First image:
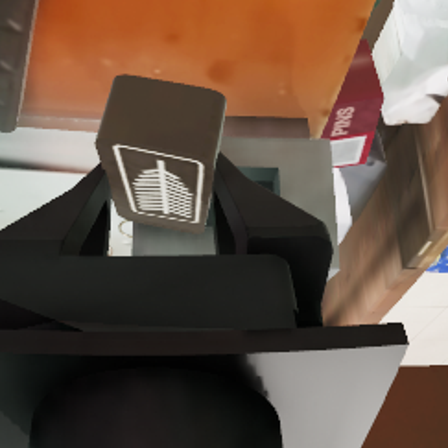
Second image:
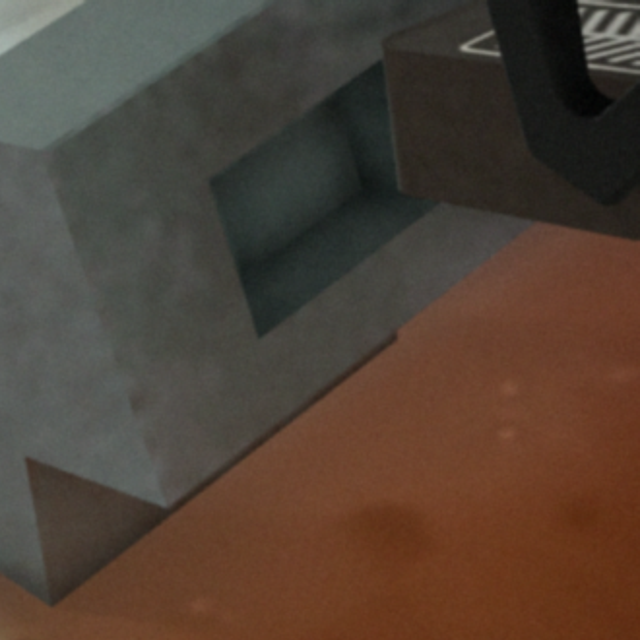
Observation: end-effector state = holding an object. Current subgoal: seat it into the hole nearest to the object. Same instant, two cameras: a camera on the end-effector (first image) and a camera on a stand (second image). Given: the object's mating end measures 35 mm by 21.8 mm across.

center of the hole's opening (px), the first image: [232, 196]
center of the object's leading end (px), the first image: [166, 202]
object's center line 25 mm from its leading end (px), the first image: [164, 178]
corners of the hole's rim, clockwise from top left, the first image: [184, 165], [278, 167], [281, 227], [184, 225]
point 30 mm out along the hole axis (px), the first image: [239, 167]
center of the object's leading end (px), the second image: [453, 83]
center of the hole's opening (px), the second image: [328, 192]
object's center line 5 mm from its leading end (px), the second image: [479, 86]
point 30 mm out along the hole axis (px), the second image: [487, 223]
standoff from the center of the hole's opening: 1.8 mm
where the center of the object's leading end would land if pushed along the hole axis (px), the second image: [444, 81]
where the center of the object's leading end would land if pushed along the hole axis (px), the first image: [166, 203]
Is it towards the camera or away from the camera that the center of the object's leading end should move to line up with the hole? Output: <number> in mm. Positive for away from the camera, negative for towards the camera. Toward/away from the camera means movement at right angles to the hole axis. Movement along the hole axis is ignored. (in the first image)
5.9
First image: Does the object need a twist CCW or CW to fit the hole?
It needs an 11° twist CCW.
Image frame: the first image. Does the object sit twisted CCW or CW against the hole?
It sits twisted 11° CW.
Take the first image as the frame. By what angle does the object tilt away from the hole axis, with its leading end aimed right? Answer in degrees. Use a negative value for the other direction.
1
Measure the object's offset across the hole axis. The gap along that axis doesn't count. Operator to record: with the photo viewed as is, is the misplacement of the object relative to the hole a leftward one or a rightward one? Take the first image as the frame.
Leftward
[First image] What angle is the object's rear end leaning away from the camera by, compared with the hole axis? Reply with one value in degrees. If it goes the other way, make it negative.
0
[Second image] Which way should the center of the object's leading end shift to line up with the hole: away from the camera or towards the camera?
towards
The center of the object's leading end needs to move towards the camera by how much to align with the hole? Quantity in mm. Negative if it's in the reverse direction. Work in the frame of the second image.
19.7
